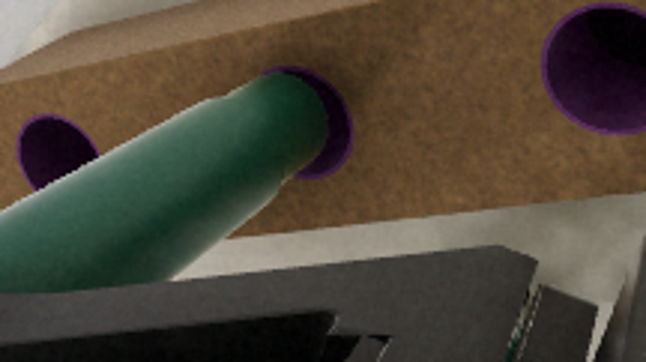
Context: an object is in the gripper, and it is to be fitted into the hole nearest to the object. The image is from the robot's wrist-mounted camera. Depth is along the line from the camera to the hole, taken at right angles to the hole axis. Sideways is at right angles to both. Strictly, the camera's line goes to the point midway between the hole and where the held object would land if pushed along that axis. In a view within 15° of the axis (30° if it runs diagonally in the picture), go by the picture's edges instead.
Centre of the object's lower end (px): (283, 120)
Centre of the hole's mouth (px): (297, 123)
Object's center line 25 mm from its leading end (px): (215, 165)
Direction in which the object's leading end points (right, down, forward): [0.40, -0.25, 0.88]
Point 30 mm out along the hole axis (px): (218, 195)
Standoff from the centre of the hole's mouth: 3.3 mm
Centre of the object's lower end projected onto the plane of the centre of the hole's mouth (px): (291, 113)

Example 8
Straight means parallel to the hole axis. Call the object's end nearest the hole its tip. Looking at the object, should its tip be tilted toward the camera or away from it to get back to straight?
toward

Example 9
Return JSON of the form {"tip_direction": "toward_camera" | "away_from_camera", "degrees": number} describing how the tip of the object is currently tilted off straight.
{"tip_direction": "away_from_camera", "degrees": 4.3}

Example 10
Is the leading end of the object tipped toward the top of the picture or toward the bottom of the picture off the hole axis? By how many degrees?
4.1 degrees down

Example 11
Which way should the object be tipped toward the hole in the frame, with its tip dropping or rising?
rising
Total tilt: 6.0 degrees
